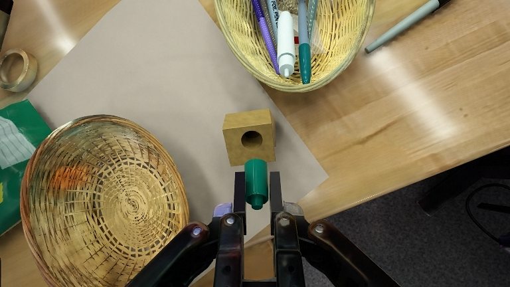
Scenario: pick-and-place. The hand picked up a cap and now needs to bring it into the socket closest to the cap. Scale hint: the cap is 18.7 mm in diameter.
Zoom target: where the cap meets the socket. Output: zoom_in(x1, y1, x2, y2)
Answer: zoom_in(210, 90, 340, 220)
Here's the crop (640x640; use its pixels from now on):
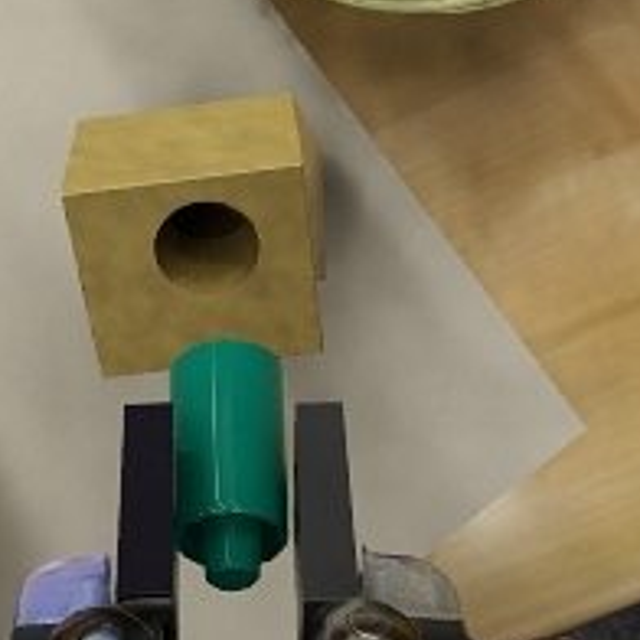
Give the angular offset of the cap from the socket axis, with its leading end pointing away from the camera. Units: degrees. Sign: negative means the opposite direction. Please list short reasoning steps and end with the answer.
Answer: Leading end at (226, 376)
30 mm back along its center line: (231, 541)
If it were straight, that would be at (230, 501)
The difference has a component of 46.4 px further from the camera
At about 5.37 px/mm, that's 46.4 / 5.37 = 8.6 mm
Its tail end leans asin(8.6 / 30) = 17° that way, so its leading end points nearer to the camera
So: -17
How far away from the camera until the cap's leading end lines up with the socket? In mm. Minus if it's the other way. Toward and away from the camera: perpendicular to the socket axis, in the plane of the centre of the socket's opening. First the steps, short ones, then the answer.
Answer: Leading end at (226, 376), socket at (207, 248)
Gap along the axis ≈ 35.5 mm
Pushed straight in, it lands at (224, 266)
Its miss has a component of 18.4 px further from the camera
Scale that way ≈ 4.68 px/mm
Offset = 18.4 / 4.68 = 3.9 mm
So: -3.9
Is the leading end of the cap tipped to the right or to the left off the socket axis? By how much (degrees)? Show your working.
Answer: Leading end at (226, 376)
30 mm back along its center line: (231, 541)
If it were straight, that would be at (230, 501)
The difference has a component of 1.2 px to the right
At about 7.06 px/mm, that's 1.2 / 7.06 = 0.2 mm
Its tail end leans asin(0.2 / 30) = 0° that way
So: 0°
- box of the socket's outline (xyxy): [154, 201, 260, 294]
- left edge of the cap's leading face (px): (168, 377)
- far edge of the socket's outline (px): (207, 294)
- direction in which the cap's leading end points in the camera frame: [-0.02, -0.73, 0.69]
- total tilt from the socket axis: 17°
